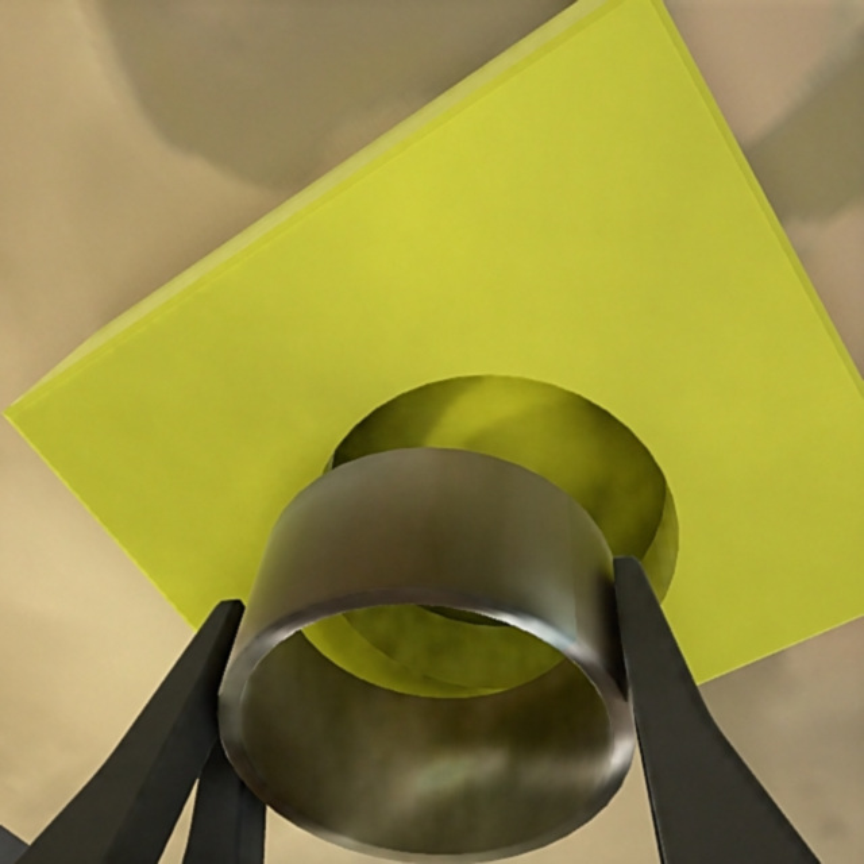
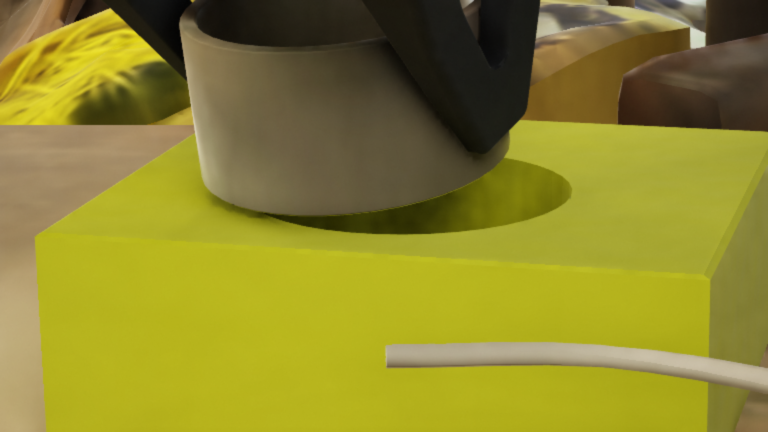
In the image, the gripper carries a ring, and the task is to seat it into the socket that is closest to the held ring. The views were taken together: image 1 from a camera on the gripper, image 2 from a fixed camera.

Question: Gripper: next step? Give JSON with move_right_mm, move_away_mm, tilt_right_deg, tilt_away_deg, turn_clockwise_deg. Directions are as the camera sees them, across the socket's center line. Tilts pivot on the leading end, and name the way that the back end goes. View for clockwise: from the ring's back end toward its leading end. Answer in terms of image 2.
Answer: {"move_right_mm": 9.4, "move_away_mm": -2.5, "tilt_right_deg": 5, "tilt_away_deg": 7, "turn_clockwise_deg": 0}
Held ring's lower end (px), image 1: (438, 590)
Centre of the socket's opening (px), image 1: (491, 544)
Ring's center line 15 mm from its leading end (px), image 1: (431, 662)
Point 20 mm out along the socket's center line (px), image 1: (484, 620)
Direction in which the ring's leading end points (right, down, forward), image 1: [0.07, -0.56, 0.83]
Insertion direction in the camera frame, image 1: [0.10, -0.43, 0.90]
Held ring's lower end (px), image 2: (355, 157)
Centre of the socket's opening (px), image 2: (408, 189)
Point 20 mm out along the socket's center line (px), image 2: (407, 80)
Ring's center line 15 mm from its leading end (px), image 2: (346, 78)
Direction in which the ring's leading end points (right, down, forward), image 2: [0.11, 0.92, 0.37]
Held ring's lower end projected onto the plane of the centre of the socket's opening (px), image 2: (356, 187)
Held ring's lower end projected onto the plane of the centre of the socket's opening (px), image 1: (441, 570)
